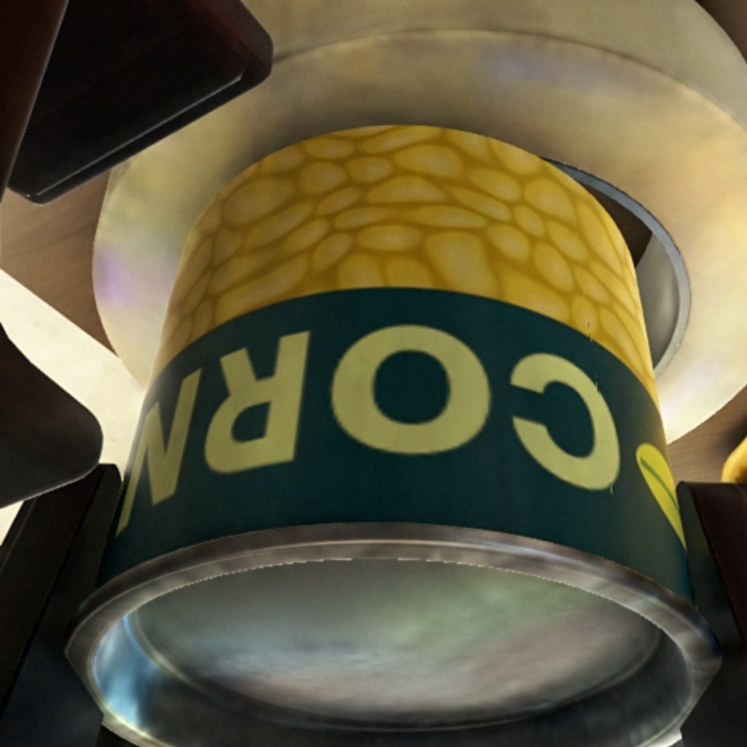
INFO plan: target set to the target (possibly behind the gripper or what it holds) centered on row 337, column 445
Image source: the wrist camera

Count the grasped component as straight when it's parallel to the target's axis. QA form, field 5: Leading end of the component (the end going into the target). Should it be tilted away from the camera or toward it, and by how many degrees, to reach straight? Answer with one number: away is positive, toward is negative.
-5°
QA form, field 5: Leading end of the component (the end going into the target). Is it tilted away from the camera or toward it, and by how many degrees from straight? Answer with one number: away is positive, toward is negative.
5°
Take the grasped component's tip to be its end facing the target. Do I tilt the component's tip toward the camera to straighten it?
Yes.
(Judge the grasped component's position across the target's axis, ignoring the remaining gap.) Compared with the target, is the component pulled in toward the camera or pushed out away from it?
Pulled in
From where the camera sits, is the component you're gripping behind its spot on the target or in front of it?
In front
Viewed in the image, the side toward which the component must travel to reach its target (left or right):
Right
